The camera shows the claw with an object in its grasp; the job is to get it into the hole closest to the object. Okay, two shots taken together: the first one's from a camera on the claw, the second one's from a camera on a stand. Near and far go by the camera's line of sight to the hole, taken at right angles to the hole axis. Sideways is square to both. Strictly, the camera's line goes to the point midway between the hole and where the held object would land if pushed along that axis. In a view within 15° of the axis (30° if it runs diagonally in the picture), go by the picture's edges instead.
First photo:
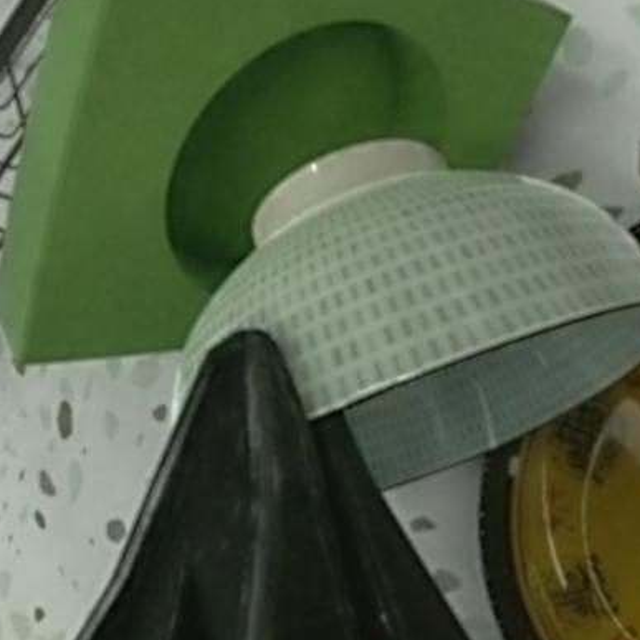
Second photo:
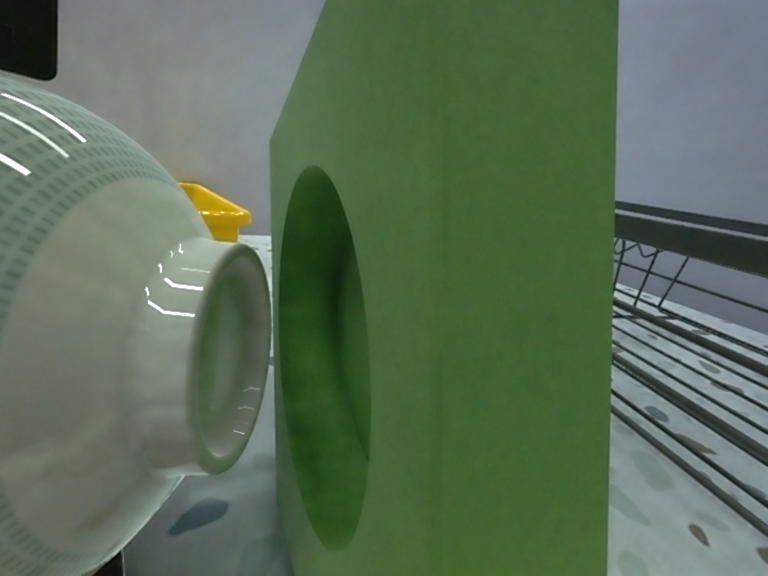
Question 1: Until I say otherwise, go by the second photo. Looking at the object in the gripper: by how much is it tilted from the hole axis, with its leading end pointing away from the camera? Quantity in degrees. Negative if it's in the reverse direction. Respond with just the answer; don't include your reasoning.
-21
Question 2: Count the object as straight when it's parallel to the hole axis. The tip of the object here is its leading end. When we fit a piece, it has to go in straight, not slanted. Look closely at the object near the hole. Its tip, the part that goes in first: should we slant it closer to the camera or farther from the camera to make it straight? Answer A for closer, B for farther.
B
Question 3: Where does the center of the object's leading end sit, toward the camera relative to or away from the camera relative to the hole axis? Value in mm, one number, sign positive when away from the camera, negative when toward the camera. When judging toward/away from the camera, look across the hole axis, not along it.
-0.5
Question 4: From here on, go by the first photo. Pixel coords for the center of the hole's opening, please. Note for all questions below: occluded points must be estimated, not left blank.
[318, 174]
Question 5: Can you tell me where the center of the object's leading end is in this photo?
[350, 202]
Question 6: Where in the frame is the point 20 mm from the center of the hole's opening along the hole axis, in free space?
[364, 219]
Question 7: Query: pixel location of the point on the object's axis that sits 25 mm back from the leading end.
[388, 295]
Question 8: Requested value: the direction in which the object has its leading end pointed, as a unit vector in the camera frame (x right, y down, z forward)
[-0.31, -0.82, 0.48]
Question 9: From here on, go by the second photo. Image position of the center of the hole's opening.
[305, 346]
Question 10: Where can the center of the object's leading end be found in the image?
[243, 353]
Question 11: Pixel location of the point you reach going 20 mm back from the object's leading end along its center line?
[149, 349]
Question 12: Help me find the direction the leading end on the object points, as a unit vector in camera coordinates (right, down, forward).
[1.00, 0.05, 0.04]
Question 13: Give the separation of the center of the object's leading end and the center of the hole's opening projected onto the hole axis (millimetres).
13.6
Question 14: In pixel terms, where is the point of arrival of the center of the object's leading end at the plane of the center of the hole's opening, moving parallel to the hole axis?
[305, 347]
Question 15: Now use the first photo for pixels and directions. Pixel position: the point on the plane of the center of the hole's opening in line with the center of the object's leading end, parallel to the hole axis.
[319, 172]
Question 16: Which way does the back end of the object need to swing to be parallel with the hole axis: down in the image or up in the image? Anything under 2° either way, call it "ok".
Up
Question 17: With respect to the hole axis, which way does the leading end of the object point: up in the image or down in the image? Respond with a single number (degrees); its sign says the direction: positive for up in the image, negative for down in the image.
+21
